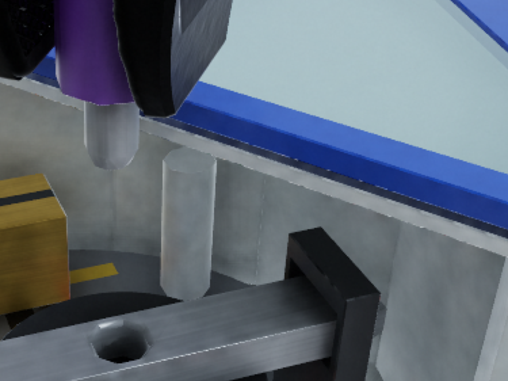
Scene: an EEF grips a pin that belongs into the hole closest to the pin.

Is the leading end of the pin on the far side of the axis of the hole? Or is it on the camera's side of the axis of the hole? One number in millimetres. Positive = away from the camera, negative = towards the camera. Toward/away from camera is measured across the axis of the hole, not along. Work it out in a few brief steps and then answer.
Leading end at (111, 162), hole at (120, 340)
Gap along the axis ≈ 34.2 mm
Pushed straight in, it lands at (113, 328)
Its miss has a component of 11.8 px away from the camera
Scale that way ≈ 3.66 px/mm
Offset = 11.8 / 3.66 = 3.2 mm
Answer: 3.2

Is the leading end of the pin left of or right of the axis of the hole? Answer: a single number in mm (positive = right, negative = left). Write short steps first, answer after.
Leading end at (111, 162), hole at (120, 340)
Gap along the axis ≈ 34.2 mm
Pushed straight in, it lands at (113, 328)
Its miss has a component of 7.2 px left
Scale that way ≈ 5.66 px/mm
Offset = 7.2 / 5.66 = 1.3 mm
Answer: -1.3

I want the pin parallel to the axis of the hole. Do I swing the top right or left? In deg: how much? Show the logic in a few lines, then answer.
Leading end at (111, 162)
20 mm back along its center line: (111, 43)
If it were straight, that would be at (109, 44)
The difference has a component of 1.8 px right
At about 6.79 px/mm, that's 1.8 / 6.79 = 0.3 mm
Its top leans asin(0.3 / 20) = 1° that way, so its leading end points left
Answer: 1 degree left

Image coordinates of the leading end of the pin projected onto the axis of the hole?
(119, 172)
